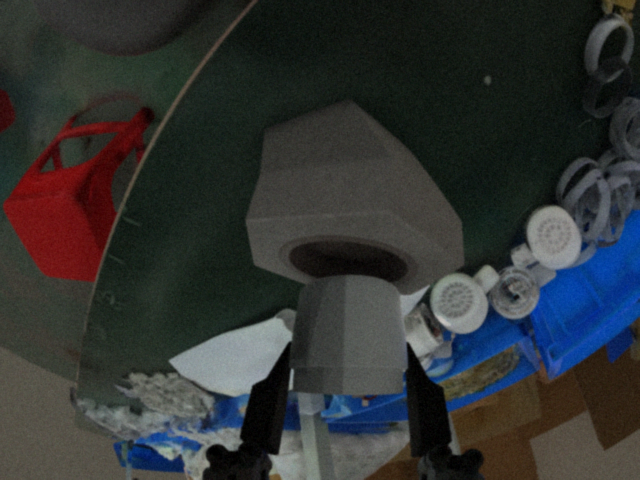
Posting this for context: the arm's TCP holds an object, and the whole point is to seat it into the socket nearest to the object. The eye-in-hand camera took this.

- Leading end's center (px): (349, 291)
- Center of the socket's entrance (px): (347, 267)
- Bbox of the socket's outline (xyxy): [288, 240, 407, 285]
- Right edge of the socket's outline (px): (406, 273)
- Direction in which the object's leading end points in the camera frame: [0.05, -0.87, 0.49]
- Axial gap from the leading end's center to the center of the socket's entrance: 6 mm
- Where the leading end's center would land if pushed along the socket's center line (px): (350, 281)
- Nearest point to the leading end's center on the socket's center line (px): (346, 278)

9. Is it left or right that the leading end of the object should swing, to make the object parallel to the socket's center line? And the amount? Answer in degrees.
Right, 6°

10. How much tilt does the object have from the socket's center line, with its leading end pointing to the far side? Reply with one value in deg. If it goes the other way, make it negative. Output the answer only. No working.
4

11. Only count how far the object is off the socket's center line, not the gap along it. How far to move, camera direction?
22 mm toward the camera.

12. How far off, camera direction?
22 mm too far from the camera.
